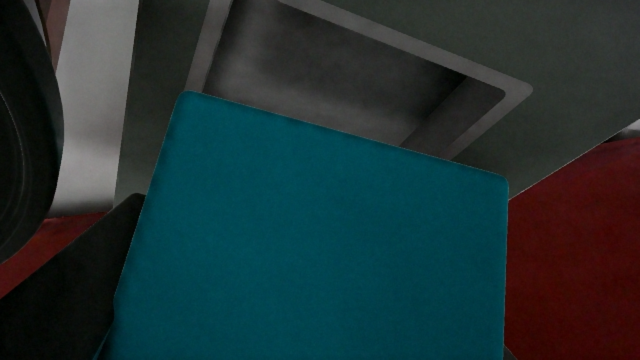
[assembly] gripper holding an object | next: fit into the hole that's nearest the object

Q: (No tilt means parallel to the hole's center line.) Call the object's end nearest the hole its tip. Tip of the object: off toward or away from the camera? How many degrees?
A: Toward, 11°
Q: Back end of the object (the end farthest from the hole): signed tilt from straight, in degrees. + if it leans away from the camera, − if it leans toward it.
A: 11°
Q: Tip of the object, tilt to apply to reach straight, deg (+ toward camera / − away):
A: -11°
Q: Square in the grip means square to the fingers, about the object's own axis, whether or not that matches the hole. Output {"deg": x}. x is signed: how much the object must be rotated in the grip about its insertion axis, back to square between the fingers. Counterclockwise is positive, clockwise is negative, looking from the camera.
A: {"deg": -6}
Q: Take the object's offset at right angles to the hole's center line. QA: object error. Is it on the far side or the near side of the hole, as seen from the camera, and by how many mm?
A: Near side, 3.1 mm
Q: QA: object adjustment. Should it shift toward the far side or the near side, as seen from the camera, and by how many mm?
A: Far side, 3.1 mm
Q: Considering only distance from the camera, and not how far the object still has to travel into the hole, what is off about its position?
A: It is too close to the camera
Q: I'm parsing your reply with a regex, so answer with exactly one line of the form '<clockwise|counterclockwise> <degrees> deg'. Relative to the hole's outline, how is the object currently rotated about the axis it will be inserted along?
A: counterclockwise 6 deg
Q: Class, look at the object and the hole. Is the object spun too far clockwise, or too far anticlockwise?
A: anticlockwise
